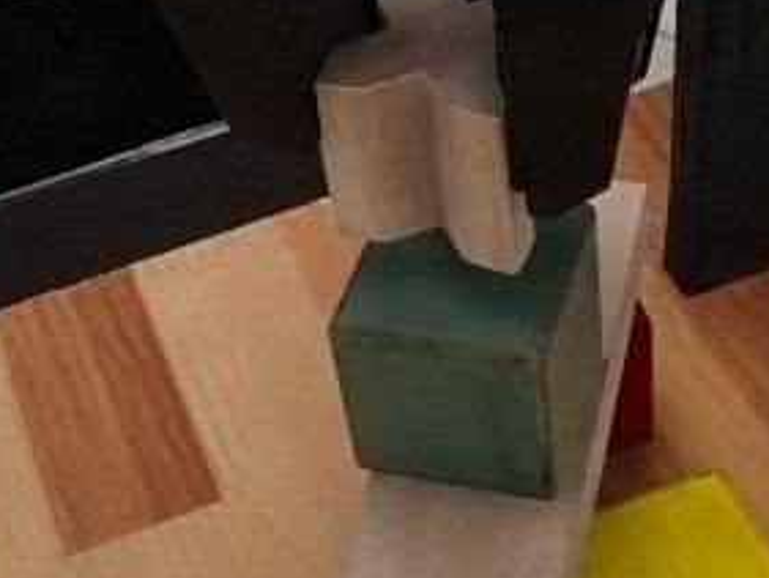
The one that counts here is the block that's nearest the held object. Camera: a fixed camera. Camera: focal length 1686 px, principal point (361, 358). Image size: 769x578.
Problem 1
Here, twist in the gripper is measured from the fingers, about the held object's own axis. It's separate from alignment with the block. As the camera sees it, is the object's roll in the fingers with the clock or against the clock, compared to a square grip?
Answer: with the clock

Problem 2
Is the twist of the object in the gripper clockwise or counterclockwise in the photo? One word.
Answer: clockwise

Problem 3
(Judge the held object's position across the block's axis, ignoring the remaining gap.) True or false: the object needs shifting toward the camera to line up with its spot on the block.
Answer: True

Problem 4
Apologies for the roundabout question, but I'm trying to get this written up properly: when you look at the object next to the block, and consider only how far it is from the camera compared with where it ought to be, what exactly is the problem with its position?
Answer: It's too far from the camera

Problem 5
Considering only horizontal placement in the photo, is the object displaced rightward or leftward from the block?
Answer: It's displaced rightward.

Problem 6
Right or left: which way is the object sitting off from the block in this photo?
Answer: right

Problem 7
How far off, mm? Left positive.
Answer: -1 mm

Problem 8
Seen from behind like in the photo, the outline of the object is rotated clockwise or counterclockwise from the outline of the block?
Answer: clockwise

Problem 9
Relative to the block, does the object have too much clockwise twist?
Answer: Yes.

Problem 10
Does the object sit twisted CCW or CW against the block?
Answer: It sits twisted 8.1° CW.
